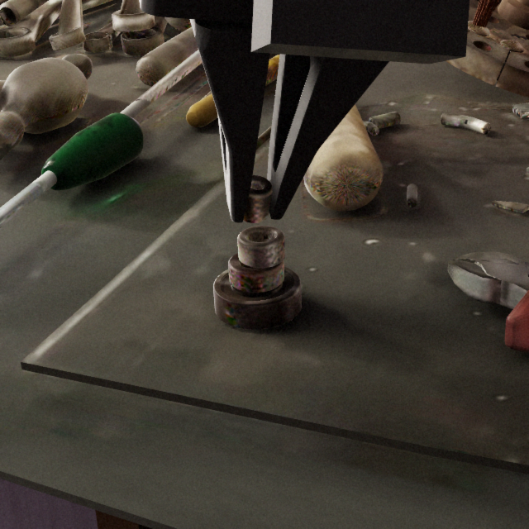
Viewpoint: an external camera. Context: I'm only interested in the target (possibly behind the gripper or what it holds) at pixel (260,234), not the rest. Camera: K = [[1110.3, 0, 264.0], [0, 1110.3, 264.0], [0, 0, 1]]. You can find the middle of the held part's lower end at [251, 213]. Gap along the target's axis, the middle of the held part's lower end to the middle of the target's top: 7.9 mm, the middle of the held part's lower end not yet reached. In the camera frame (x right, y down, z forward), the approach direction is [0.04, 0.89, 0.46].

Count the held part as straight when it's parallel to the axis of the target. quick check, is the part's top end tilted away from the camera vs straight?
no
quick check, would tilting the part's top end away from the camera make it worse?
no
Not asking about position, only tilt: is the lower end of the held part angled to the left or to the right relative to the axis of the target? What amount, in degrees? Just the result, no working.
10° left
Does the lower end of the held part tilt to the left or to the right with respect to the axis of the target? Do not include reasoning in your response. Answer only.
Left
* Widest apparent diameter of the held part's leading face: 34 px
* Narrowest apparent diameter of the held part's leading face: 21 px
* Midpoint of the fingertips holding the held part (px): [254, 213]
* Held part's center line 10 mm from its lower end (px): [255, 190]
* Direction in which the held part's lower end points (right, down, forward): [-0.14, 0.75, 0.65]
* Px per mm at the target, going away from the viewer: 1.3
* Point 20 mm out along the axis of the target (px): [258, 179]
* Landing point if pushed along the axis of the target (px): [252, 235]
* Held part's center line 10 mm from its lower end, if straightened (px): [250, 186]
